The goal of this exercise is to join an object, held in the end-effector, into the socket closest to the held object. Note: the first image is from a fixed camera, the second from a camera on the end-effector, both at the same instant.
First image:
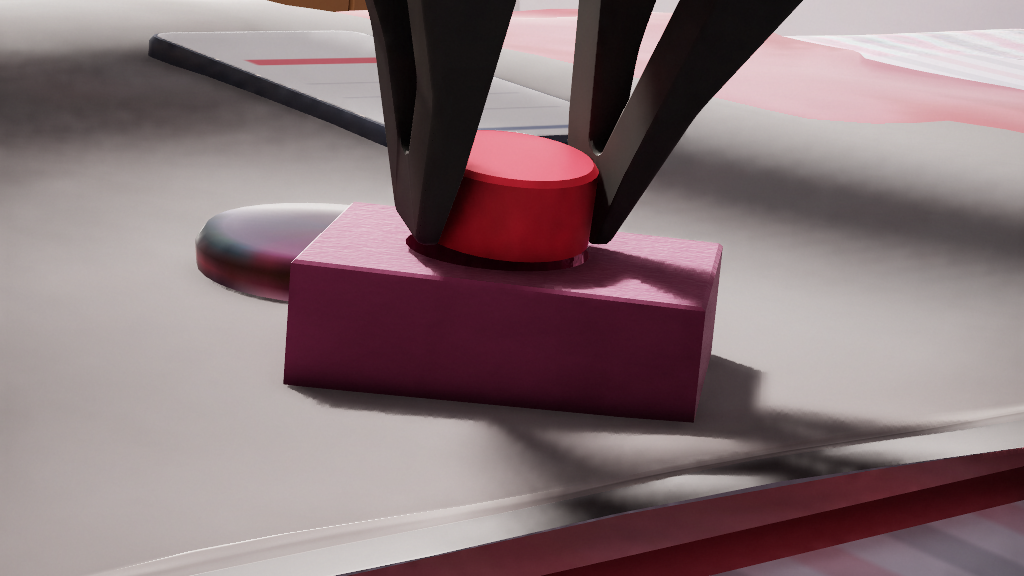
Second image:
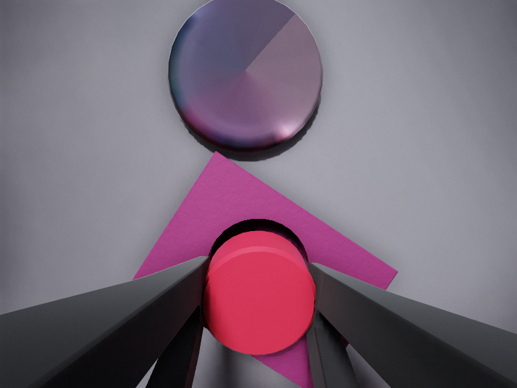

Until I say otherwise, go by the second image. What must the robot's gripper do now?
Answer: Tilt the object's tail end 6 deg nearer to the camera, pivoting on its leading end. Shift the object 2 mm nearer to the camera. Then guide it straight in.
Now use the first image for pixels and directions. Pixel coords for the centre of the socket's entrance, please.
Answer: [497, 247]
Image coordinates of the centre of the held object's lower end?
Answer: [502, 231]
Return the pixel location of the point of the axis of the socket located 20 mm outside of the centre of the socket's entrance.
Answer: [507, 134]
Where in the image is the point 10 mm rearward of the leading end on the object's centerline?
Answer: [509, 177]
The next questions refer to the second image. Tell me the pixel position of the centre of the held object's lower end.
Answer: [257, 279]
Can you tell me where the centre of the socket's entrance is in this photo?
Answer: [257, 269]
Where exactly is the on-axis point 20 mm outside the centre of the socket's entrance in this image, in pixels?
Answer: [259, 296]
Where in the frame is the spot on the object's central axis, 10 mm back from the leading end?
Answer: [258, 296]
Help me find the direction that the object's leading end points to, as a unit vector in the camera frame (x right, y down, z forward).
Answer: [-0.03, -0.16, 0.99]
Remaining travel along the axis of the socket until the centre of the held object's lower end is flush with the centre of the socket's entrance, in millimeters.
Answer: 3 mm
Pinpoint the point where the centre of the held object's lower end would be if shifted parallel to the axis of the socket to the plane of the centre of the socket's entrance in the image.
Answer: [257, 275]
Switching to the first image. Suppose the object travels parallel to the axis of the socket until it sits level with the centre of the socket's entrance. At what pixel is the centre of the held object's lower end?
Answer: [500, 250]
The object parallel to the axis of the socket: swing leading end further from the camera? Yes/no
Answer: No
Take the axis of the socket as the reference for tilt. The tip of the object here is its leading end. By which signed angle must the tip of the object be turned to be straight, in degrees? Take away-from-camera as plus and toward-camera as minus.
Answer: -5°
